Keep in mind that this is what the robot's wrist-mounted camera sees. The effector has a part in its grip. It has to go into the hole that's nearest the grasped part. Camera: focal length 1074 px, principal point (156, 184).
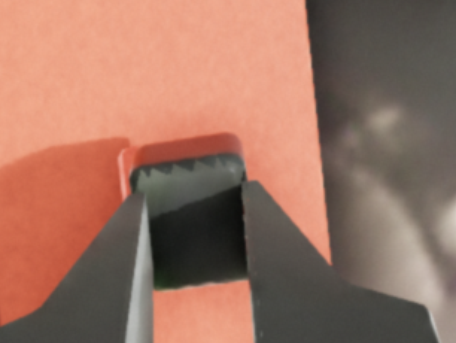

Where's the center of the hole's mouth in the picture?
(178, 204)
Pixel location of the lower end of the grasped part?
(195, 194)
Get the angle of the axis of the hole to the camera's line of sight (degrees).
8°
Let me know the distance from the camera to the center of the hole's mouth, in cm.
13.6 cm
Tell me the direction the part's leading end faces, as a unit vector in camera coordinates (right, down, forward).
[0.04, -0.31, 0.95]
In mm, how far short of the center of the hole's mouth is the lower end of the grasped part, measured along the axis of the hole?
Hard to tell from nearly end-on: probably 4 to 19 mm. A look from the side would settle it.
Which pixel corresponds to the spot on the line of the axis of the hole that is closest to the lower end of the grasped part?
(174, 222)
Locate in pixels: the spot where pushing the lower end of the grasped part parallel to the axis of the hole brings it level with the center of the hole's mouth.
(196, 178)
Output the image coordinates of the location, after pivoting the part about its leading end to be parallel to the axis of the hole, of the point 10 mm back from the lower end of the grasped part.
(194, 205)
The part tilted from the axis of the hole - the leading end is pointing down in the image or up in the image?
up
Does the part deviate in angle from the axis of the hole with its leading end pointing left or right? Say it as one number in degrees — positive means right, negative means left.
-1
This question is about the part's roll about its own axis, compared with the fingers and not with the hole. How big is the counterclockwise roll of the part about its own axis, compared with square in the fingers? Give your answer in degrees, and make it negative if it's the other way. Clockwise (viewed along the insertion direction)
4
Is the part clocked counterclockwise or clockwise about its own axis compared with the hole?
counterclockwise
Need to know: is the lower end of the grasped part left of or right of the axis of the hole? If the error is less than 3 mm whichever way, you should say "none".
none
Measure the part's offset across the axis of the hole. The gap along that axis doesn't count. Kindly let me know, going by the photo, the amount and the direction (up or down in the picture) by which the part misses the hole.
Up, 3.2 mm
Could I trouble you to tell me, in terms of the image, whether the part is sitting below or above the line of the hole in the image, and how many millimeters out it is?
Above, 3.2 mm
